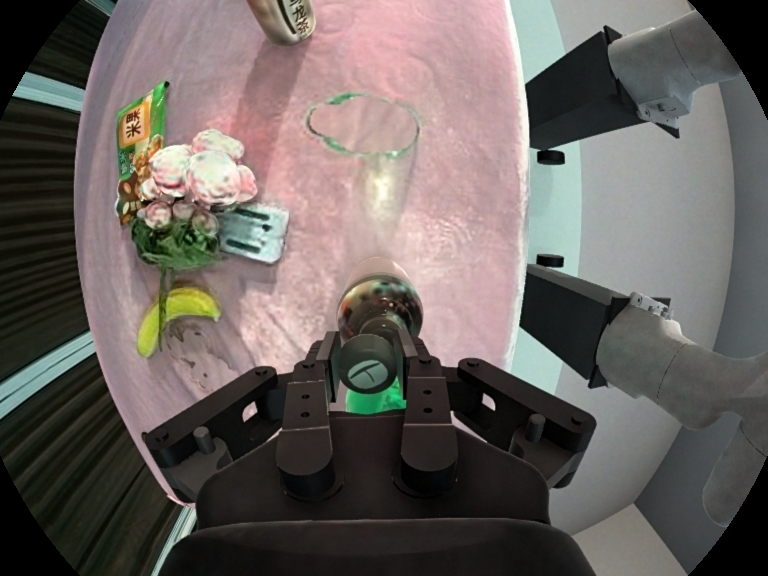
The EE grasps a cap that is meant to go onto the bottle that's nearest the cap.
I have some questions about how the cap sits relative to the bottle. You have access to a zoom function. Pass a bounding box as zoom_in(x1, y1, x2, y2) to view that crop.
zoom_in(320, 300, 440, 420)
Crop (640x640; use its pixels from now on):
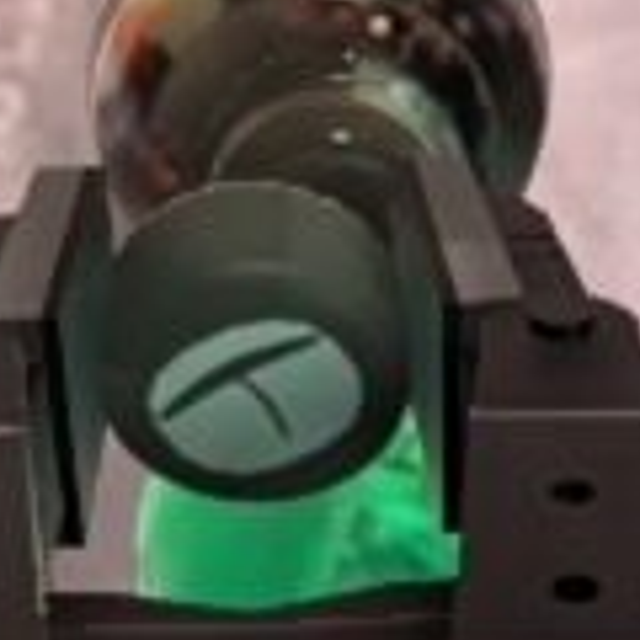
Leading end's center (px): (254, 300)
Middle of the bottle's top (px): (329, 239)
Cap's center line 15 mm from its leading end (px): (257, 397)
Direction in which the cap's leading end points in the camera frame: [-0.06, -0.38, 0.92]
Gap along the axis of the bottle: 12.8 mm
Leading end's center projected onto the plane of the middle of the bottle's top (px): (254, 245)
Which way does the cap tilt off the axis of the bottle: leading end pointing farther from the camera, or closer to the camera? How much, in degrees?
Closer, 8.8°
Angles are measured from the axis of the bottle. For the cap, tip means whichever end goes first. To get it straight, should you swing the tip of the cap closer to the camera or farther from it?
farther
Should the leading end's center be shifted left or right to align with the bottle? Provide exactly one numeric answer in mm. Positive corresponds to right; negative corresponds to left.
8.0
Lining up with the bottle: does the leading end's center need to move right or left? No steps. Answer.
Right
